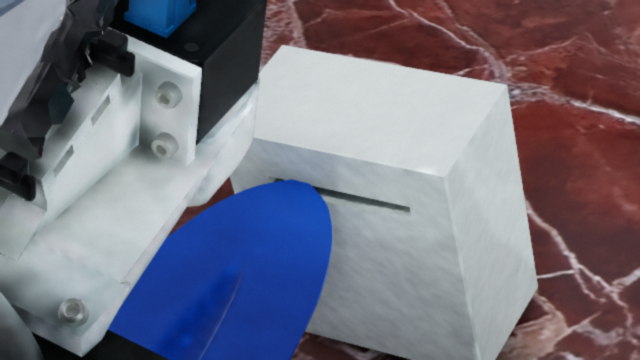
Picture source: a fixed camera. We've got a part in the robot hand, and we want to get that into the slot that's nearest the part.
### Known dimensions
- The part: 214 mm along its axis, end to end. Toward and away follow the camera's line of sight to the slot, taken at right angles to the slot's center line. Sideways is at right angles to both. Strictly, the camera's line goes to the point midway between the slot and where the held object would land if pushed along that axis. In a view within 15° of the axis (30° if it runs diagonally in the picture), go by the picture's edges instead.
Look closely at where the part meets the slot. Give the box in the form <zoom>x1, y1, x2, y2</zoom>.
<zoom>130, 30, 460, 360</zoom>
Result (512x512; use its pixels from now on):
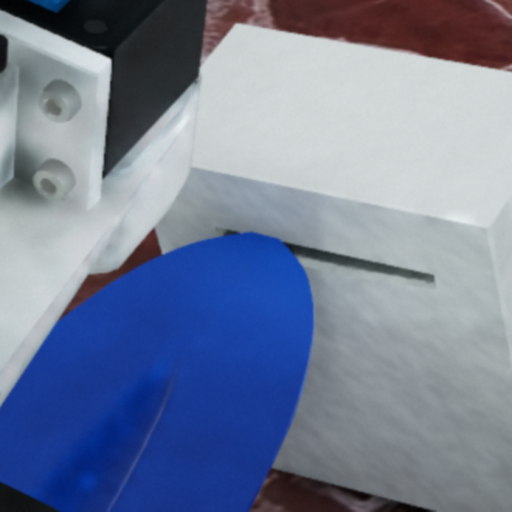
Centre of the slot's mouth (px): [324, 261]
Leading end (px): [265, 237]
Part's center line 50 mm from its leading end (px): [122, 433]
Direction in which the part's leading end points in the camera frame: [0.49, -0.68, 0.55]
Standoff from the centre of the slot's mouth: 2 mm
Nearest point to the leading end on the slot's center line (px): [320, 266]
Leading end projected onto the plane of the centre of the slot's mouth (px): [269, 231]
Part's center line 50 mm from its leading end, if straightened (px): [126, 423]
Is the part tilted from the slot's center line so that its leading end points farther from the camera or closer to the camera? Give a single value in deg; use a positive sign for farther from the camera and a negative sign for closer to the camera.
-4.3
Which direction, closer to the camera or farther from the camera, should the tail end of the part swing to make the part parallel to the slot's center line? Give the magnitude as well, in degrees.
Closer, 4.3°
